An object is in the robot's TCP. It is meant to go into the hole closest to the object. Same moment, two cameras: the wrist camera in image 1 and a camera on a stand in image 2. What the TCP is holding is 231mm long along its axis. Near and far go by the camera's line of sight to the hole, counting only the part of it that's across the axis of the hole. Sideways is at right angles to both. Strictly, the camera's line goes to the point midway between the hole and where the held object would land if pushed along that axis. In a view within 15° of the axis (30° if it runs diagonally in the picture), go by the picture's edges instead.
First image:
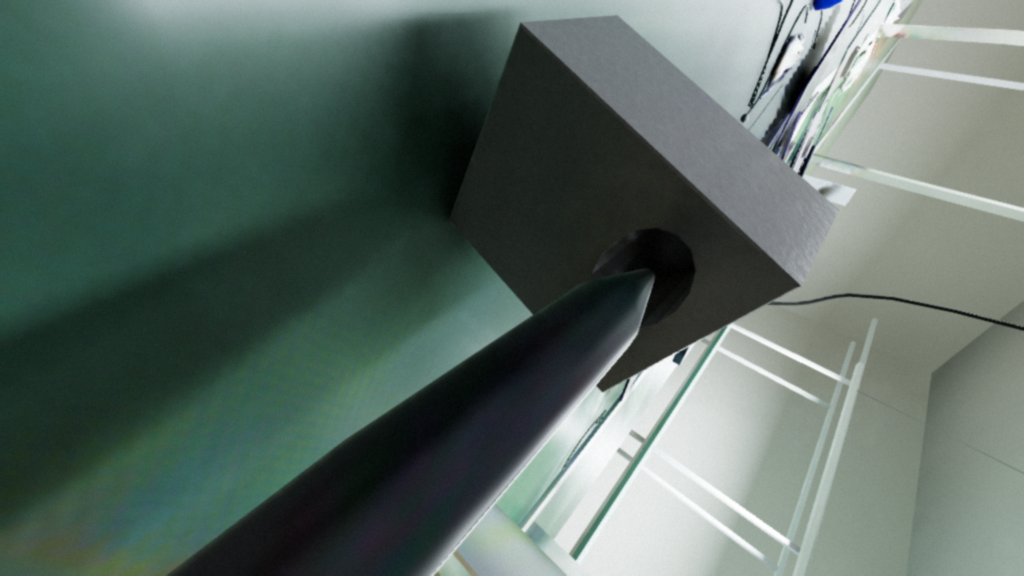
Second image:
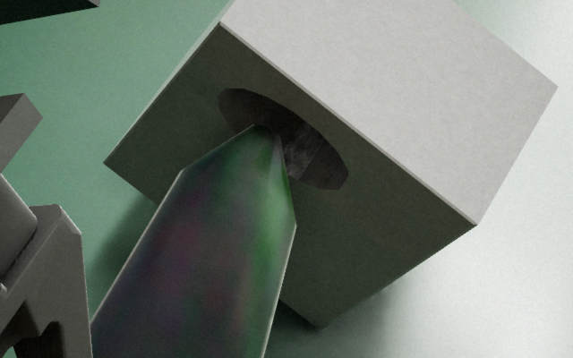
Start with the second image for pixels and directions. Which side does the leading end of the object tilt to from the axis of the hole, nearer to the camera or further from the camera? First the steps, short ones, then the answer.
If it were straight, the object would be seen about 58° from end-on
It's seen about 60° from end-on
Its rear end leans 60 - 58 = 2° further from the camera, so its leading end points nearer to the camera
Answer: nearer

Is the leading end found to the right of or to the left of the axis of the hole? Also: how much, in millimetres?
left, 4.5 mm

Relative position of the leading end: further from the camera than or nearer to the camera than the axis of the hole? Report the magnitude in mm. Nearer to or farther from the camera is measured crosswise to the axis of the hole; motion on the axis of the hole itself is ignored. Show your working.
The second image: leading end at (266, 132), hole at (283, 139)
The first image: leading end at (644, 278), hole at (636, 282)
Let g be the gap along the axis, d the offset away from the second image's camera, and s the offset to the right in the second image
s ≈ -4.5 mm
In the second image it looks 0.9 mm out along the axis: 0.84 g + 0.54 d = 0.9
In the first image it looks 0.6 mm across the axis (down is positive): -1.0 d + 0.06 s = 0.6
Solving: g = 1.6 mm, d = -0.9 mm
Answer: nearer, 0.9 mm

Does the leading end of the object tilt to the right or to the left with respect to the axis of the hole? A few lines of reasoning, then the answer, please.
Leading end at (266, 132)
50 mm back along its center line: (194, 304)
If it were straight, that would be at (161, 282)
The difference has a component of 40.3 px to the right
At about 4.32 px/mm, that's 40.3 / 4.32 = 9.3 mm
Its rear end leans asin(9.3 / 50) = 11° that way, so its leading end points to the left
Answer: left
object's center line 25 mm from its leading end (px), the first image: (585, 330)
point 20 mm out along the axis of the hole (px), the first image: (599, 317)
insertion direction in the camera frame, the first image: [0.66, -0.45, 0.59]
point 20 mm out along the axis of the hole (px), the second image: (243, 197)
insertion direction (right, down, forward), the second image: [0.48, -0.71, 0.52]
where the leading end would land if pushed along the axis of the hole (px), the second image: (269, 127)
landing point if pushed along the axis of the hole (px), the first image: (647, 275)

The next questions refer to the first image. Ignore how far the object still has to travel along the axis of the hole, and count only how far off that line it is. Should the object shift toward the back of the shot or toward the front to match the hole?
Toward the back

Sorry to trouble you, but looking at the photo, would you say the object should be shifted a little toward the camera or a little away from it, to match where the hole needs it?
away
